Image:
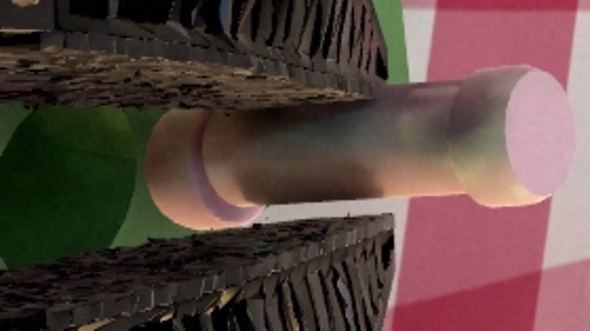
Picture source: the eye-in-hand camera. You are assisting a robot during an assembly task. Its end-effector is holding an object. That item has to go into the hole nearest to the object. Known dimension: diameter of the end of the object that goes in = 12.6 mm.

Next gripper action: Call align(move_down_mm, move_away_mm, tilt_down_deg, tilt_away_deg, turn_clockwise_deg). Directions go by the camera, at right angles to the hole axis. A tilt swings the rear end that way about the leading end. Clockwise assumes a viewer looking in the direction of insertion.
align(3.9, -10.6, 12, 6, 0)
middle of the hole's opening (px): (66, 186)
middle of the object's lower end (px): (187, 164)
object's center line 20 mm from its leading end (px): (362, 150)
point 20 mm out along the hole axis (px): (253, 220)
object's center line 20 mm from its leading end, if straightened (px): (368, 196)
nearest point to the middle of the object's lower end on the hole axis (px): (101, 193)
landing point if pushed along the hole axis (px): (154, 159)
